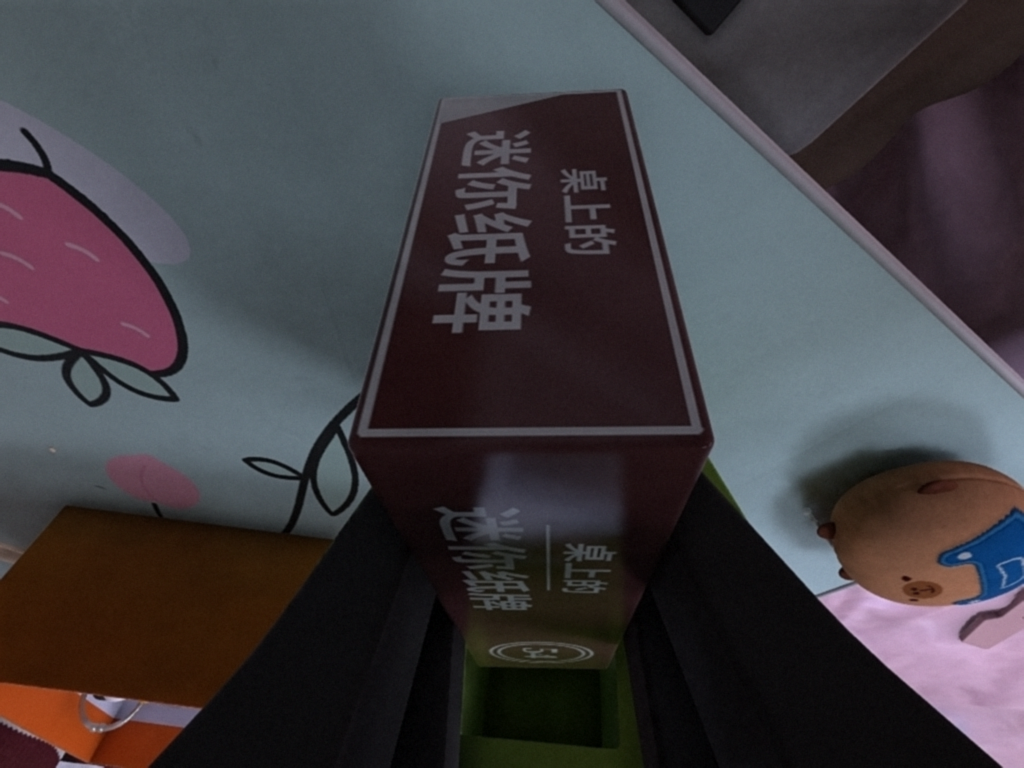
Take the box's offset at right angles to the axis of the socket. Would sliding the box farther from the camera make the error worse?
Yes
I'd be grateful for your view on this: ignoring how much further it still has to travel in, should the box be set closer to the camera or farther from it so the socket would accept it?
closer
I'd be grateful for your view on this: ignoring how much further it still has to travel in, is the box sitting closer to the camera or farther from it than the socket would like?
farther
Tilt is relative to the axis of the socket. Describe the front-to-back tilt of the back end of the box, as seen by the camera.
Leaning toward the camera
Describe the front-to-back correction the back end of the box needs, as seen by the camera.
Leaning away from the camera
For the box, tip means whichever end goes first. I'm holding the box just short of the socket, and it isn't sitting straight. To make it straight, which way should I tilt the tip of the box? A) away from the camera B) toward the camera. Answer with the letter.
B
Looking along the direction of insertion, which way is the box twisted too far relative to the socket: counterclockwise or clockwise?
counterclockwise
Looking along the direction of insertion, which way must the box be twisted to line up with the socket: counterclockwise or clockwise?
clockwise
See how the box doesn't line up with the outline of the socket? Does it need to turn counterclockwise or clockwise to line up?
clockwise
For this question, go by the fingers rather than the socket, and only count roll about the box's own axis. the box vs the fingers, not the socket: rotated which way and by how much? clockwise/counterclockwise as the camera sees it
clockwise, 3°
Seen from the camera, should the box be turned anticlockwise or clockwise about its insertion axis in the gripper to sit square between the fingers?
Anticlockwise
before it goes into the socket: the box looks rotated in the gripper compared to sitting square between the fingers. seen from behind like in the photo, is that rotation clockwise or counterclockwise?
clockwise
